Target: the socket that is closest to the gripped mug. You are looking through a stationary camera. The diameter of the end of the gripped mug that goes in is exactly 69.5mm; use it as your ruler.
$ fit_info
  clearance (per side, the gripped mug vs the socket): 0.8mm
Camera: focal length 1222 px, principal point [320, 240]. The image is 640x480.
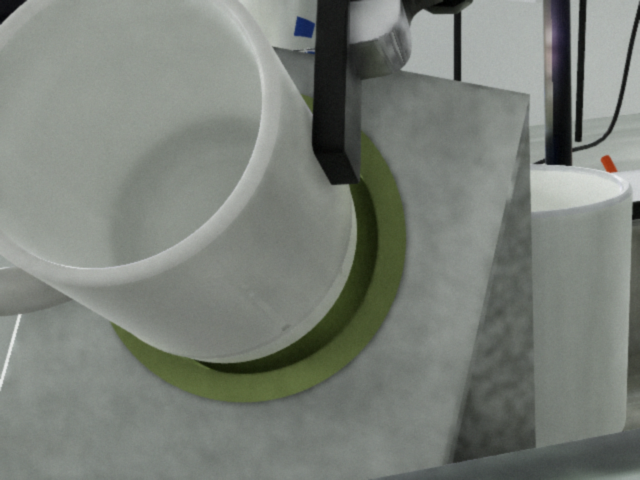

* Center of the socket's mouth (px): [246, 241]
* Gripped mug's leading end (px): [234, 240]
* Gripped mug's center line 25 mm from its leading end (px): [205, 211]
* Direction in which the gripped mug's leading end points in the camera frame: [0.22, 0.29, 0.93]
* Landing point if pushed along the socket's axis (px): [240, 244]
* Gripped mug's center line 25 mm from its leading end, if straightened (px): [211, 222]
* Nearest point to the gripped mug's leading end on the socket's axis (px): [240, 236]
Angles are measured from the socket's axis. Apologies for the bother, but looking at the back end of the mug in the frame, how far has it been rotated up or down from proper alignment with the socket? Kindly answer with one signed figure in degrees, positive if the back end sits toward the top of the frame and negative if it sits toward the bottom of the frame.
+7°
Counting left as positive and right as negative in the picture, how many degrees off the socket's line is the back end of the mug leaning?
4°
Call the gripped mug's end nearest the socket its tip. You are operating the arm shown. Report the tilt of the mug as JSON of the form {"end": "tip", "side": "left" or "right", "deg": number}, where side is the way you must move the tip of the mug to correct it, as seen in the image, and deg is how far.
{"end": "tip", "side": "left", "deg": 4}
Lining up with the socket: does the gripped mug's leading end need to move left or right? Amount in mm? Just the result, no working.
2 mm right
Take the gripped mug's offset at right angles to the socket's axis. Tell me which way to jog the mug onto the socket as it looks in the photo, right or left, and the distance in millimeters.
Right, 2 millimeters
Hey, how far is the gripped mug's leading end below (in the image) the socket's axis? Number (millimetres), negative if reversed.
1
